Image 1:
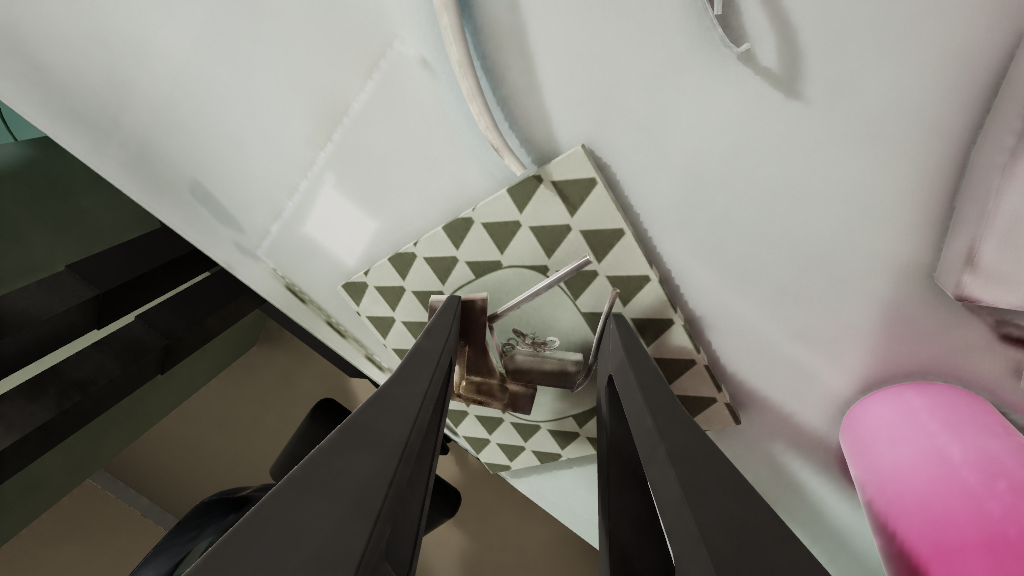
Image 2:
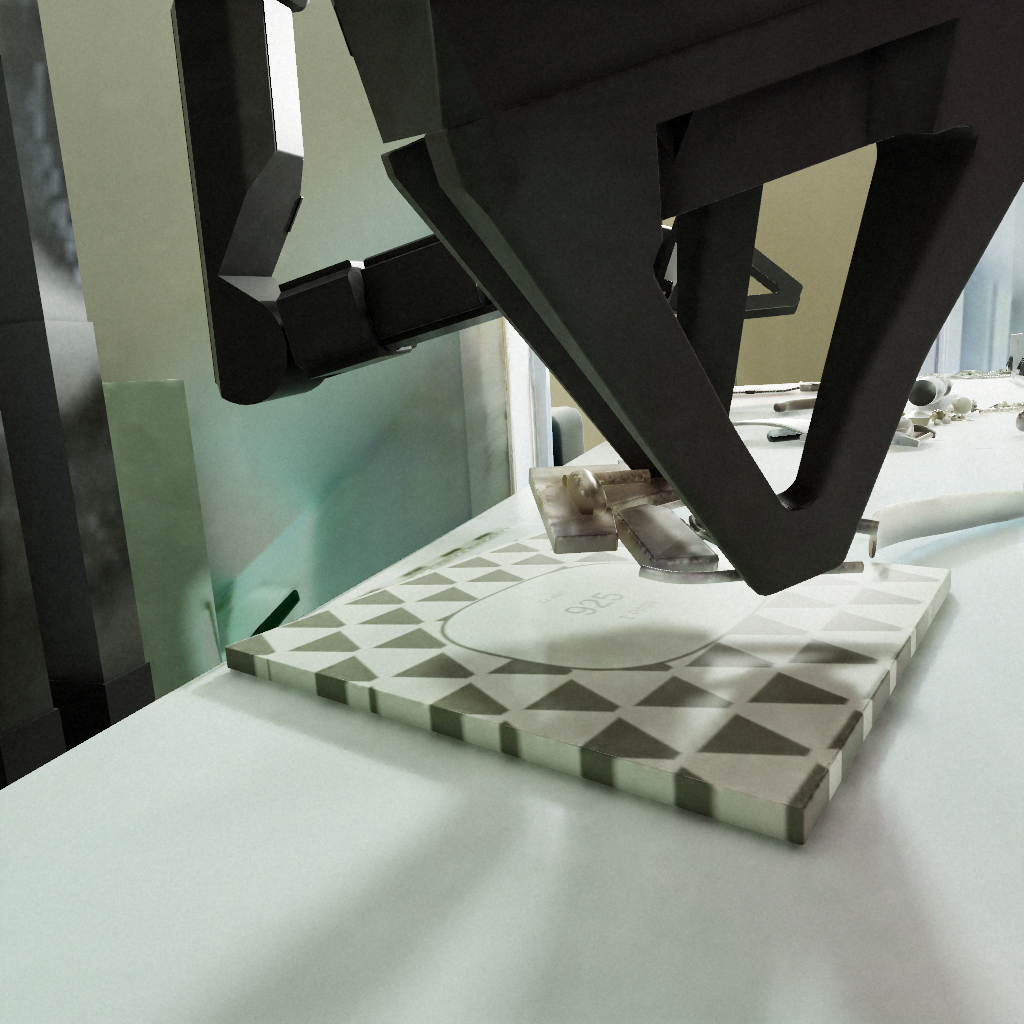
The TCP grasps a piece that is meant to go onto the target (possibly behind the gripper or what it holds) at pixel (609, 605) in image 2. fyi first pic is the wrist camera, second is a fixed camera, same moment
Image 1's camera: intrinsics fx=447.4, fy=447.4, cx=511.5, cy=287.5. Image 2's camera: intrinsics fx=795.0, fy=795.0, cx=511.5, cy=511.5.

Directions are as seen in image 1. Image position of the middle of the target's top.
(525, 351)
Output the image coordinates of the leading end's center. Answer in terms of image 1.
(513, 342)
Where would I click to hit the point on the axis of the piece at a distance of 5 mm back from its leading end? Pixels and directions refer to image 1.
(512, 354)
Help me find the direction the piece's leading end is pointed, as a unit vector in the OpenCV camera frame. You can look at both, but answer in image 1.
[0.04, -0.50, 0.86]
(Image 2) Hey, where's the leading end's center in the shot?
(672, 523)
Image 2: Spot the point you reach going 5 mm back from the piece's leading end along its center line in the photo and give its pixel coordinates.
(675, 497)
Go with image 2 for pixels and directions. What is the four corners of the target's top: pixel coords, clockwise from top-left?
(212, 646), (539, 530), (963, 568), (803, 811)
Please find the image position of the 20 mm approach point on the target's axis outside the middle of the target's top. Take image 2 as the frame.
(604, 492)
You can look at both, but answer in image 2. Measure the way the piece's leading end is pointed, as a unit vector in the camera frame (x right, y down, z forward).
[-0.02, 0.92, 0.40]
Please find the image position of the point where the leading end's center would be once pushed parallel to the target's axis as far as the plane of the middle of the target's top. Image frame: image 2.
(674, 593)
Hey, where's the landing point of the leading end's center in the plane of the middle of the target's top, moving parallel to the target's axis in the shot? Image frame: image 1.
(525, 317)
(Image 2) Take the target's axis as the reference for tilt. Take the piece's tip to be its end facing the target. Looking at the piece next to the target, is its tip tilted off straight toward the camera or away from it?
Its tip is tilted off away from the camera.
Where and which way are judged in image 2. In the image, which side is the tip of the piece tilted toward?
Left
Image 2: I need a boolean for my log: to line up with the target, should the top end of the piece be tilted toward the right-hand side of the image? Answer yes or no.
no
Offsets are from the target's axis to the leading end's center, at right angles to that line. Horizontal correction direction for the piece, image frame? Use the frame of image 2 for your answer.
left
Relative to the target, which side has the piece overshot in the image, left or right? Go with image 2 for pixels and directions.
Right
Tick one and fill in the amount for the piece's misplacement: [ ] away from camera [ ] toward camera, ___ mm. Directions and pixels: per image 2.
Away from camera, 6.2 mm
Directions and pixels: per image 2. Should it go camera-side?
Yes.
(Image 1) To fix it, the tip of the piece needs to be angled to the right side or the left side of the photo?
It needs to be angled to the right side.
